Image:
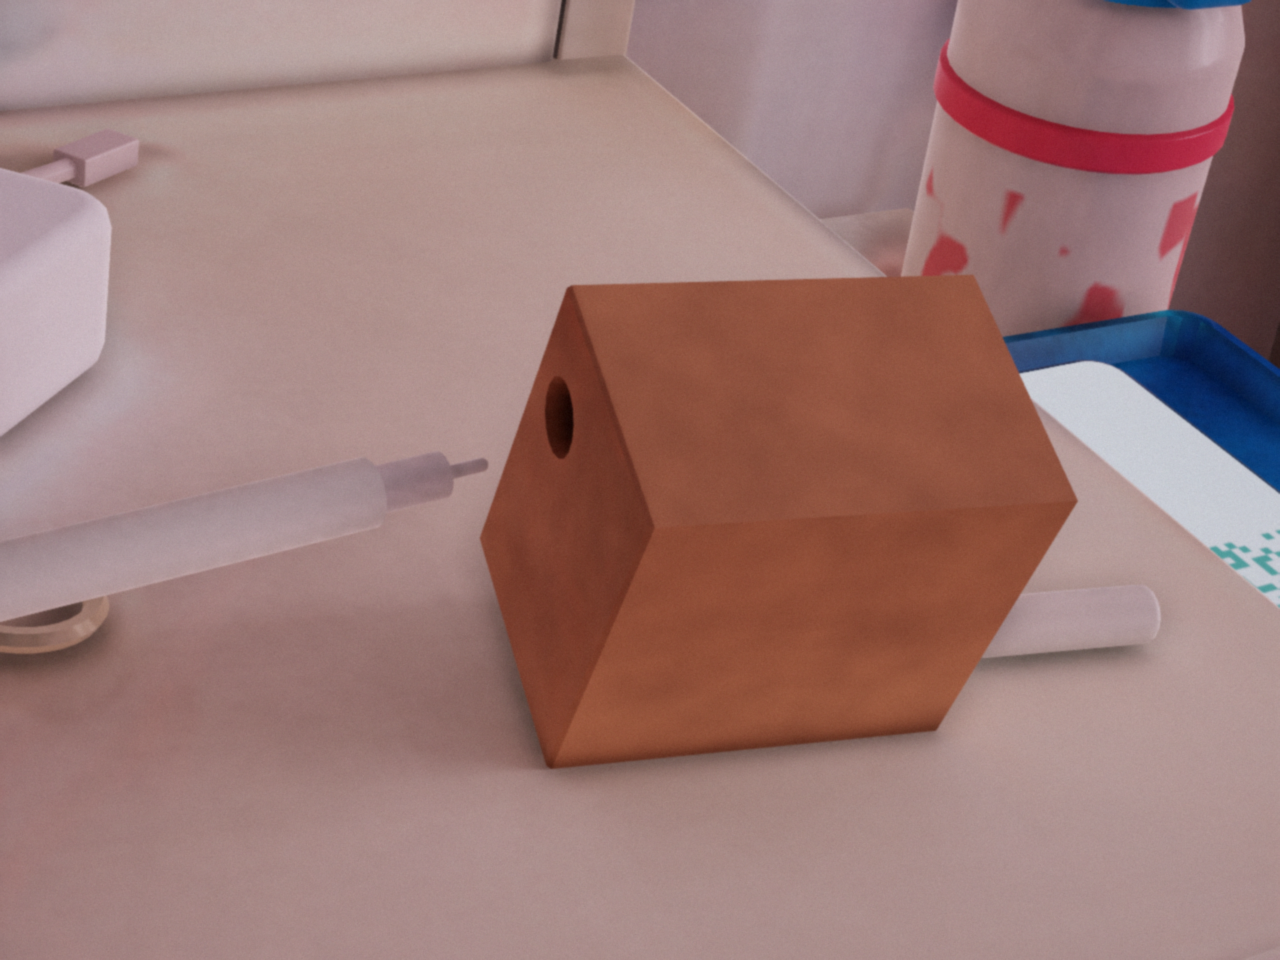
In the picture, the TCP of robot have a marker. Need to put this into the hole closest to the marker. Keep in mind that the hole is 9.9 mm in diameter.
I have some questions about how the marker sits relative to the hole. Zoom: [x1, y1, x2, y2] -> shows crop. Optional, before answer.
[270, 280, 650, 660]
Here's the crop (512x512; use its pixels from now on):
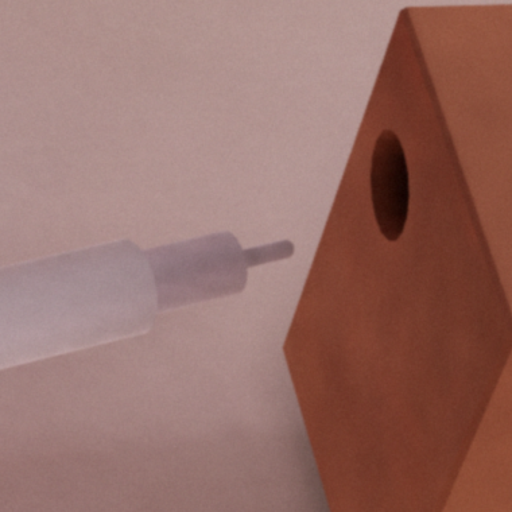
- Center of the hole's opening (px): (389, 185)
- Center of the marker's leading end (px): (293, 247)
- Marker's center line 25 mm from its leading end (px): (35, 309)
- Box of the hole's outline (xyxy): [370, 129, 409, 240]
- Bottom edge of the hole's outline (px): (392, 241)
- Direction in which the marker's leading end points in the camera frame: [0.82, -0.21, 0.54]
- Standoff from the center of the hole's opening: 9.5 mm
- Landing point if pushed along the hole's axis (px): (396, 241)

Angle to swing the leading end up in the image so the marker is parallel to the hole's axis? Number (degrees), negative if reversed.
-9

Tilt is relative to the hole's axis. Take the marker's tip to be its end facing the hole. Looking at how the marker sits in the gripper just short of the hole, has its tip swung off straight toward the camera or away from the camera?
Its tip has swung 12° away from the camera.

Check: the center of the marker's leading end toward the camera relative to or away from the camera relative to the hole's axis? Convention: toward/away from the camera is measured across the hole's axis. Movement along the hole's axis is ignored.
Toward

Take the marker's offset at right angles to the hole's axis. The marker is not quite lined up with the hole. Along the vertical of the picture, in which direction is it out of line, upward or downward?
Downward
